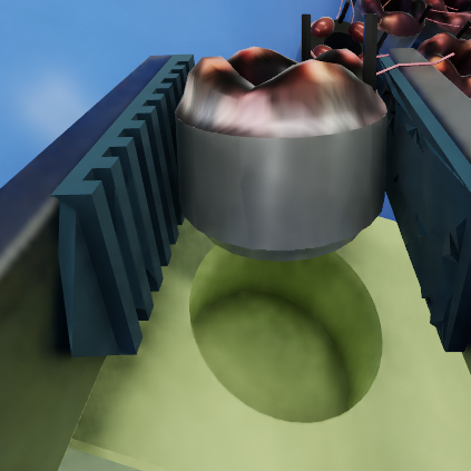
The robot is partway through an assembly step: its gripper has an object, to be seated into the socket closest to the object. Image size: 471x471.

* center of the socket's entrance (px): x=287, y=301
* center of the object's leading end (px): x=282, y=206
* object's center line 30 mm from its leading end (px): x=280, y=42
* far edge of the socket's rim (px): x=305, y=234
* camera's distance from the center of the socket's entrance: 8.4 cm
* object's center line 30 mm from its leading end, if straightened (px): x=329, y=53
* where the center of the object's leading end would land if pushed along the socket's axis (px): x=258, y=284
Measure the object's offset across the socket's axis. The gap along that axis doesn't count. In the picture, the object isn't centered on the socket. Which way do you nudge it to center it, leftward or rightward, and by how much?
Rightward, 6.4 mm
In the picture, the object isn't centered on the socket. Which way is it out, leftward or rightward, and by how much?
Leftward, 6.4 mm
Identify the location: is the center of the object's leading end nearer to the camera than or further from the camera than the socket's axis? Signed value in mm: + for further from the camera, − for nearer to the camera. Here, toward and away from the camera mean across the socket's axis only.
+0.8
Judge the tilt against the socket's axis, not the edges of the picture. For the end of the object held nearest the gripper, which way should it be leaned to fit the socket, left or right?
right
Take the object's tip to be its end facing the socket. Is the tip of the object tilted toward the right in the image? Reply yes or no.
yes
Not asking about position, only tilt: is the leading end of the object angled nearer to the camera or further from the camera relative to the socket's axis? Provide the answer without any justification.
nearer
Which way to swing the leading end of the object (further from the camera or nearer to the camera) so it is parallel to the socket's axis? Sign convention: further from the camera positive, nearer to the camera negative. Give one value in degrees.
+6
